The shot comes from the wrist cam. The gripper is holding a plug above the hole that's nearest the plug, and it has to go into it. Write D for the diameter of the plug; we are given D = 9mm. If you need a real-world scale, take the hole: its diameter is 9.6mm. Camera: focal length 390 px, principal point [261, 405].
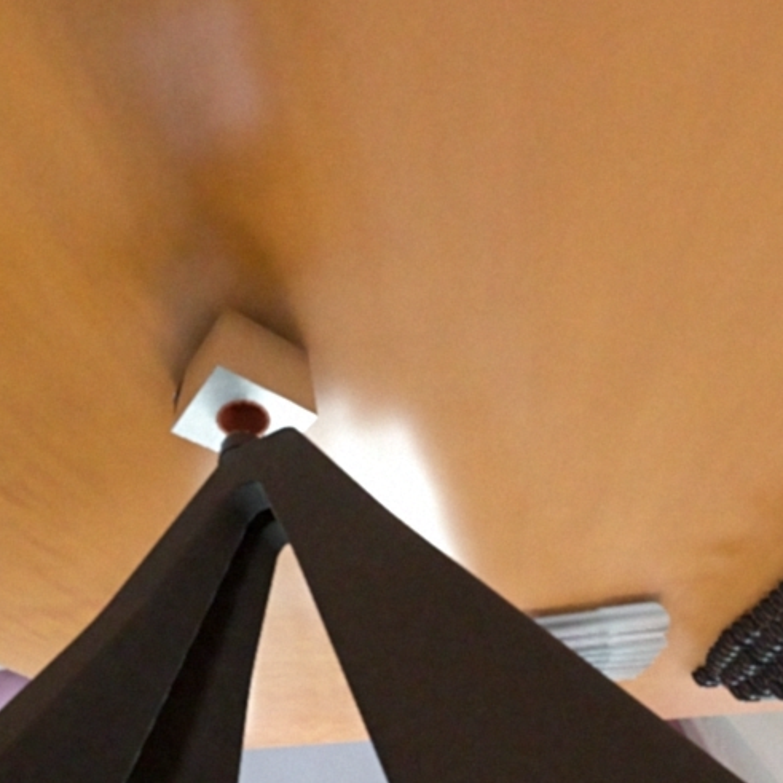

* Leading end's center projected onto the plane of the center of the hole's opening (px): [242, 434]
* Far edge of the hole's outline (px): [242, 437]
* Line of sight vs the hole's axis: 43°
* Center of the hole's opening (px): [243, 420]
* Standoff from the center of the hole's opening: 3.3 mm
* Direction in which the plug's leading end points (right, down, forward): [0.00, -0.51, 0.86]

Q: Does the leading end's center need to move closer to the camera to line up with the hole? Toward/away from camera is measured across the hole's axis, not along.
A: Yes

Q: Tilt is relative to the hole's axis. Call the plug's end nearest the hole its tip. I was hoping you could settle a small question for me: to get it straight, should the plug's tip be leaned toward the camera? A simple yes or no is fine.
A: Yes
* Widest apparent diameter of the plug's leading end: 44 px
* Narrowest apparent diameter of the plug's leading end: 36 px
